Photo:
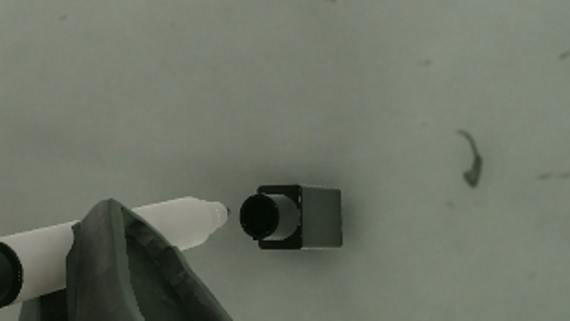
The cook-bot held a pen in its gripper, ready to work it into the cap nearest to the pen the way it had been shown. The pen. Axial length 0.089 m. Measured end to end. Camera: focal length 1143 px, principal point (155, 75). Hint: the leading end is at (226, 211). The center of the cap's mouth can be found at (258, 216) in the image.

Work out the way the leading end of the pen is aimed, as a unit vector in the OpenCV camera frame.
[0.43, 0.01, 0.90]
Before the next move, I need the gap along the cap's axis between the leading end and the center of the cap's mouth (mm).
8.8
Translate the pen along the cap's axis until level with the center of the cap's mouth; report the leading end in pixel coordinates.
(245, 212)
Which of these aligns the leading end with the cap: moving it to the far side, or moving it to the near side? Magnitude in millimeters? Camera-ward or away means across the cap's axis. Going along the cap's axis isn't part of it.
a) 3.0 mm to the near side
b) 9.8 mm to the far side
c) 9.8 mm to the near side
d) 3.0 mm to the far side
a
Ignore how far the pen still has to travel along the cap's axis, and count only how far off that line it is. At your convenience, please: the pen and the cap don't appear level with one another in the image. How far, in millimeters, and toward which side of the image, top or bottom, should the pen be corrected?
Toward the bottom, 0.8 mm
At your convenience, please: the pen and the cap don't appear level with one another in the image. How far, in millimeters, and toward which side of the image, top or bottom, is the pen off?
Toward the top, 0.8 mm
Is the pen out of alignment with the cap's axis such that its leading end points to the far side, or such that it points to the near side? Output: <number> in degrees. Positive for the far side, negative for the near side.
5
